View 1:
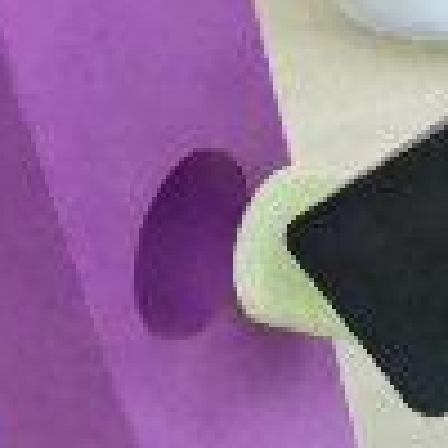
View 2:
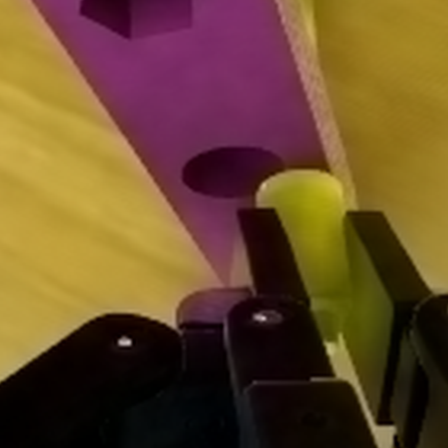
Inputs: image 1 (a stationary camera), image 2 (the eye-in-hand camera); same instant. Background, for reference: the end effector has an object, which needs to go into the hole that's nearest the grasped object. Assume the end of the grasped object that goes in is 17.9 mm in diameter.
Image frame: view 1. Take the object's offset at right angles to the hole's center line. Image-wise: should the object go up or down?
Down
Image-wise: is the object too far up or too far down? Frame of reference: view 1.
Too far up
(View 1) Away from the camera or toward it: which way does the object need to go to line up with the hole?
toward
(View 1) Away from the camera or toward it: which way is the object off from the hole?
away
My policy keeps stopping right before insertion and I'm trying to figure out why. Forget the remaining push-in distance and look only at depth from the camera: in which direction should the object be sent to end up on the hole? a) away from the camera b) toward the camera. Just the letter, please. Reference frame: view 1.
b
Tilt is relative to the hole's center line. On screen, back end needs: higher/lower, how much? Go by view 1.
Lower, 2°
